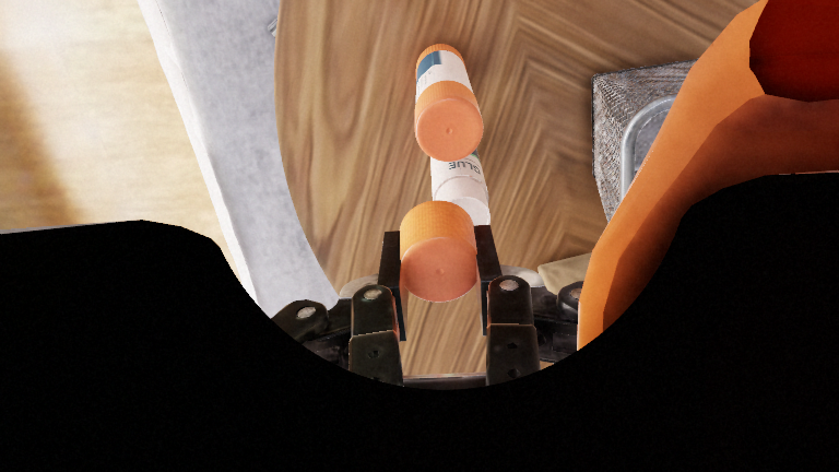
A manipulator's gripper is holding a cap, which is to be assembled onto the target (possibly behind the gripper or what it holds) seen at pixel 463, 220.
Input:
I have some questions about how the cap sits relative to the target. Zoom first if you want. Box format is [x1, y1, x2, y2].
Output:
[300, 80, 530, 310]
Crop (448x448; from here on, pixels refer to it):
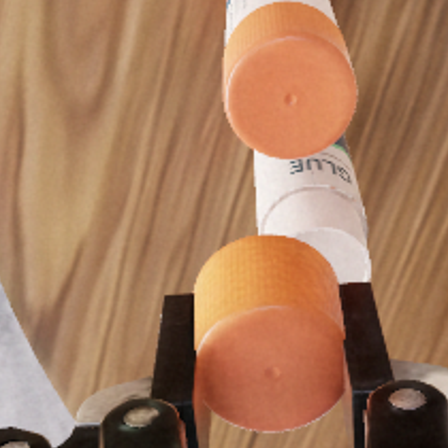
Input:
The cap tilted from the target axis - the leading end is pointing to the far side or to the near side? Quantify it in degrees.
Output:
1° to the near side
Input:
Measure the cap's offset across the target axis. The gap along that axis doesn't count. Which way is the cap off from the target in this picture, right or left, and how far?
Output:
Left, 11.3 mm
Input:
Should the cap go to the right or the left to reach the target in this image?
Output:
The right
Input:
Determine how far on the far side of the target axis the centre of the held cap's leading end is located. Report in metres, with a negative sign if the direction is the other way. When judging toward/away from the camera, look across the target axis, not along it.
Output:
-0.0176
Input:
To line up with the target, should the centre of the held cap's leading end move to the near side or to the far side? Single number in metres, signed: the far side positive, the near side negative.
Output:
0.0176
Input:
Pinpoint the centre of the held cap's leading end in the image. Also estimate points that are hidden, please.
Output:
x=266, y=298
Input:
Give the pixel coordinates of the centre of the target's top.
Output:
x=318, y=273
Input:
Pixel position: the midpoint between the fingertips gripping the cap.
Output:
x=270, y=333
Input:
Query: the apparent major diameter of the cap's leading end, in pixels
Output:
147
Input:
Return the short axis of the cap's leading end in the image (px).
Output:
124
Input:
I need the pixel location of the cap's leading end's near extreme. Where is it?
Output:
x=258, y=234
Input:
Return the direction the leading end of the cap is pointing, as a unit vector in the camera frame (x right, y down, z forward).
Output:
[-0.01, -0.52, 0.85]
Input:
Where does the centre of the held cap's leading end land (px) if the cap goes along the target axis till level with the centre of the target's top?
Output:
x=261, y=210
